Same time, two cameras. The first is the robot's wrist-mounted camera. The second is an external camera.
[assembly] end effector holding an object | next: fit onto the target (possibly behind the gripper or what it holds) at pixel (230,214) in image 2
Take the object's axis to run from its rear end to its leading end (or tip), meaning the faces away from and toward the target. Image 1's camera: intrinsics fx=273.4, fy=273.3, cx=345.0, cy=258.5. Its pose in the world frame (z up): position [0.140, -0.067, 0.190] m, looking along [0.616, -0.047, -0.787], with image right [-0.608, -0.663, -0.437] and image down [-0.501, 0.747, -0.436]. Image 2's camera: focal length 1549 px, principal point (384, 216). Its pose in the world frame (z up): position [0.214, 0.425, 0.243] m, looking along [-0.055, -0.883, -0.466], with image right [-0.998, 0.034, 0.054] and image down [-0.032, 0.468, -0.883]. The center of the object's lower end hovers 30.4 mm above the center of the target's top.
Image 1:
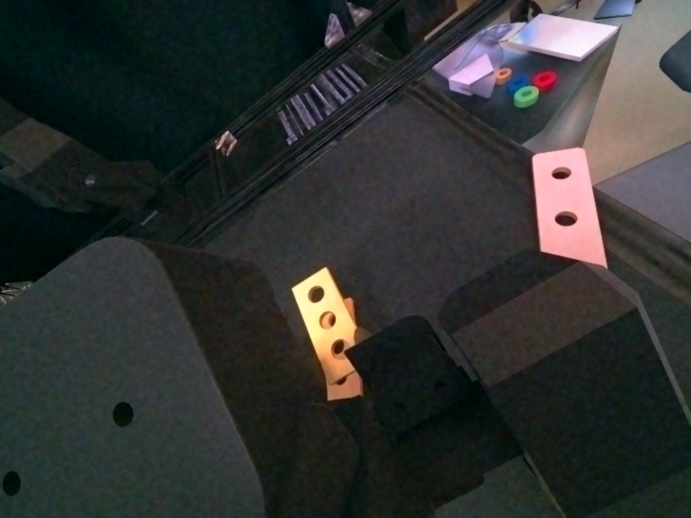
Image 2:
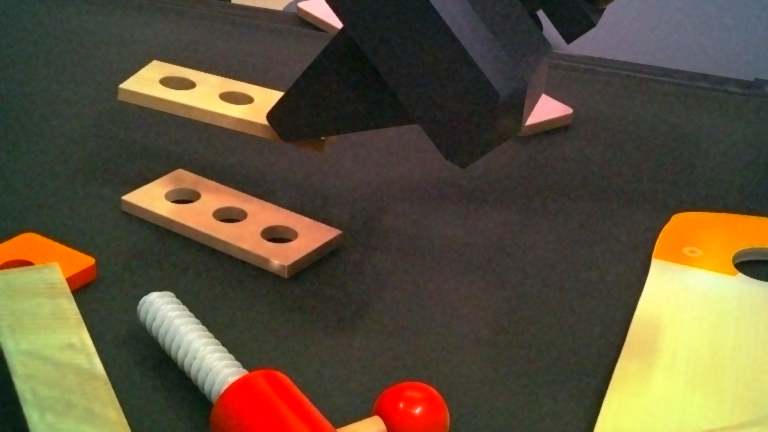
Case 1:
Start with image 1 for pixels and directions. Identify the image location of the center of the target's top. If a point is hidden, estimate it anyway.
(337, 346)
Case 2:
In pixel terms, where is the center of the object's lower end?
(330, 321)
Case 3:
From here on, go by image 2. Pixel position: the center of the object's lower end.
(234, 111)
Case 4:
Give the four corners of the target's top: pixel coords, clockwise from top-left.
(118, 197), (179, 167), (345, 231), (287, 266)
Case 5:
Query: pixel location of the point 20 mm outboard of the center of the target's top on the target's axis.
(231, 158)
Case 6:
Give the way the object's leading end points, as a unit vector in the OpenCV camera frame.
[-0.15, 0.89, 0.43]
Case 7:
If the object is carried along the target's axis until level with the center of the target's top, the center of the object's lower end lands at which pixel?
(233, 195)
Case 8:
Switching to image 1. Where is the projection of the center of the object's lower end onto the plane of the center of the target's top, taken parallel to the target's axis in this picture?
(349, 332)
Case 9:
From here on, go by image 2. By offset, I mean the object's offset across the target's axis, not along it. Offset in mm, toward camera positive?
-13.6 mm
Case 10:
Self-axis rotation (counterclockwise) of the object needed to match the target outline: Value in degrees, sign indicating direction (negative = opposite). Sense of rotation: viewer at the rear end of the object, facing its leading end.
-19
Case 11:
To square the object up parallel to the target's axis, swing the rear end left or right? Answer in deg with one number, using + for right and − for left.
-6
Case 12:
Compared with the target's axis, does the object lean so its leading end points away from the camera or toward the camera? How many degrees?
2° toward
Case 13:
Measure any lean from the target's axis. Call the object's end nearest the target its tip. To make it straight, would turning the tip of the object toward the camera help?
No
